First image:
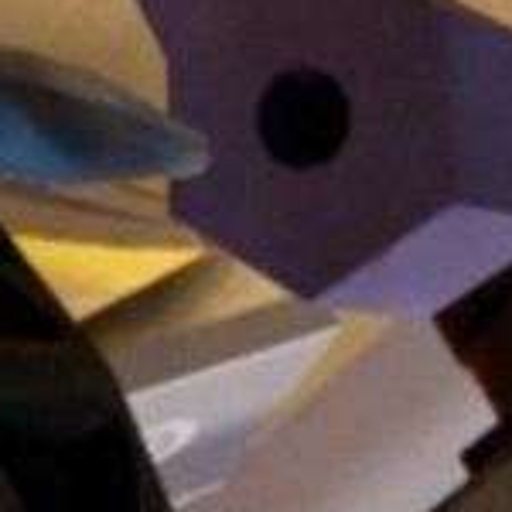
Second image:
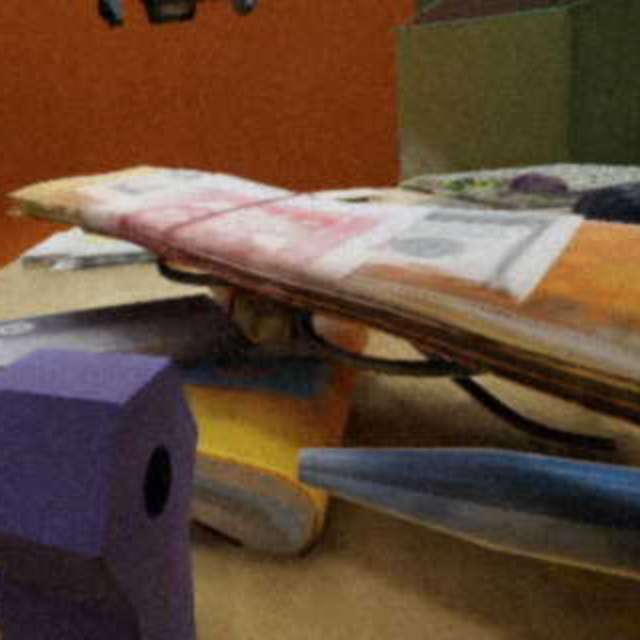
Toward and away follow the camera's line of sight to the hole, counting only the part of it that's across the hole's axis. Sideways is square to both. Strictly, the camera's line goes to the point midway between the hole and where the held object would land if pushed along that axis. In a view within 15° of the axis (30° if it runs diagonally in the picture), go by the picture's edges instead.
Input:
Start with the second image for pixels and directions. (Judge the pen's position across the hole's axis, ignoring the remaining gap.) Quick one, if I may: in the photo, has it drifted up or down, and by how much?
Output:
Up, 4.7 mm
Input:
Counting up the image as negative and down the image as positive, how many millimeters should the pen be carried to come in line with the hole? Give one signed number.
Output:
+4.7 mm
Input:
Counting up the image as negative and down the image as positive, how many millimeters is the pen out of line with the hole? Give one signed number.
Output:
-4.7 mm
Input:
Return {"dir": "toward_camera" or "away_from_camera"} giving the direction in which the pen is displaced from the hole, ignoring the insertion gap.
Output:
{"dir": "away_from_camera"}
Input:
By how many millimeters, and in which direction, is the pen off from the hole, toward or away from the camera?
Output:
1.1 mm away from the camera
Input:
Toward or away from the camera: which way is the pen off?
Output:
Away from the camera
